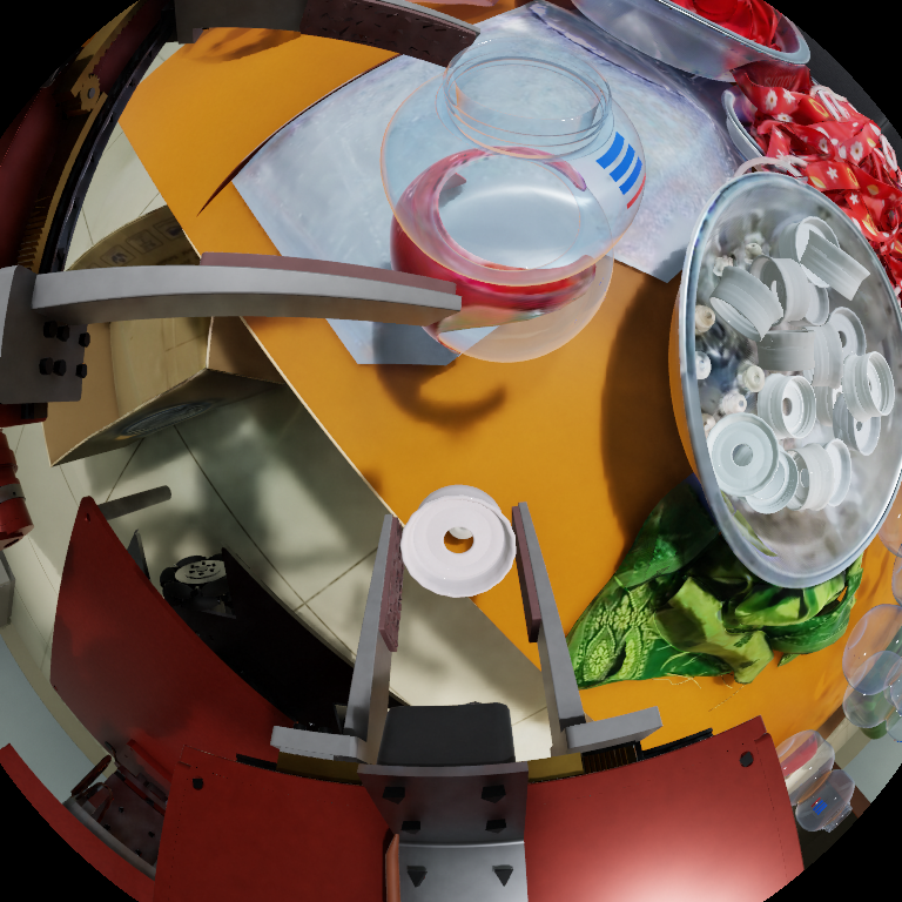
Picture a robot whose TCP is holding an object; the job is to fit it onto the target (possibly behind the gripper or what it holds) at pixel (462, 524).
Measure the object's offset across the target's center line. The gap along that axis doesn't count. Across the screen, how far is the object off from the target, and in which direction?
1.8 mm to the left
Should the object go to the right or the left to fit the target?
It should go to the right.
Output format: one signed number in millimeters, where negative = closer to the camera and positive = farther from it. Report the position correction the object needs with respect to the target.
7.1
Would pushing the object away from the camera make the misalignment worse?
No
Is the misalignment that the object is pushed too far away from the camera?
No
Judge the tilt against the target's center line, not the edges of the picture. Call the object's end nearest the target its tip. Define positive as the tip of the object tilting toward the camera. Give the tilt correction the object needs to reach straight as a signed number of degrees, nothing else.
-6
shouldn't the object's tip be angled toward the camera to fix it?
no
